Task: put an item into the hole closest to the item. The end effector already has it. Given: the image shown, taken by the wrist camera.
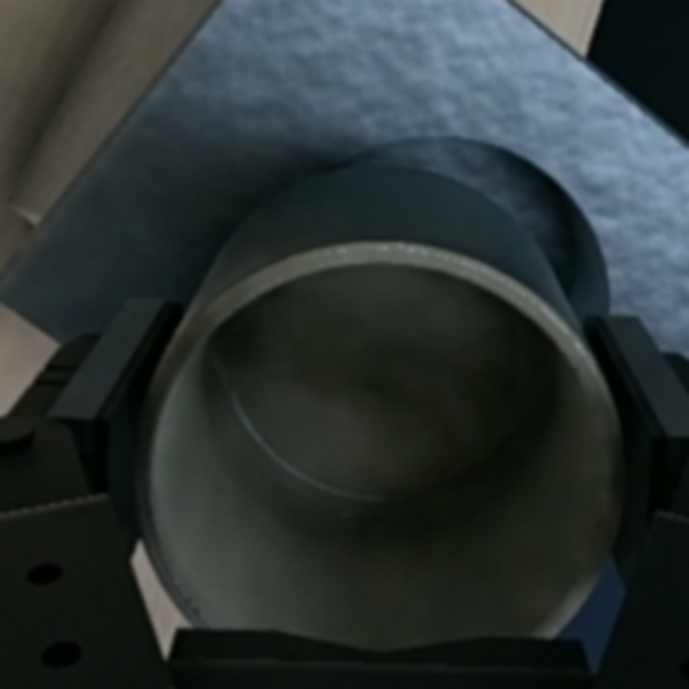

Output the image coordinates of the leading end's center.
x=381, y=344

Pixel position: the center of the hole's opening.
x=432, y=312

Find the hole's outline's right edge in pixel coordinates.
x=607, y=272

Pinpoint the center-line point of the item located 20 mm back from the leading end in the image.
x=380, y=406

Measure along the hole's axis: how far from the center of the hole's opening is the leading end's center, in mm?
13 mm

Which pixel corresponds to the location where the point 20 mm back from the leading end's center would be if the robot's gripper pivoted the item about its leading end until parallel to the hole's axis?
x=390, y=406

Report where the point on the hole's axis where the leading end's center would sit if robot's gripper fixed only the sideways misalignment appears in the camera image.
x=442, y=345

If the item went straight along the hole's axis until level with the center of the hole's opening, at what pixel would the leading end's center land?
x=376, y=311

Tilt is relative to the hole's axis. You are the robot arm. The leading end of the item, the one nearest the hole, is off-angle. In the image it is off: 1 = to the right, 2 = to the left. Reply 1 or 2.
1

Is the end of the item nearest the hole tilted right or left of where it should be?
right

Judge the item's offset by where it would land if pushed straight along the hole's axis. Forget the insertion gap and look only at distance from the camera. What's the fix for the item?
Move it away from the camera.

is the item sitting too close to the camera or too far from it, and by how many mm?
too close to the camera, 2 mm
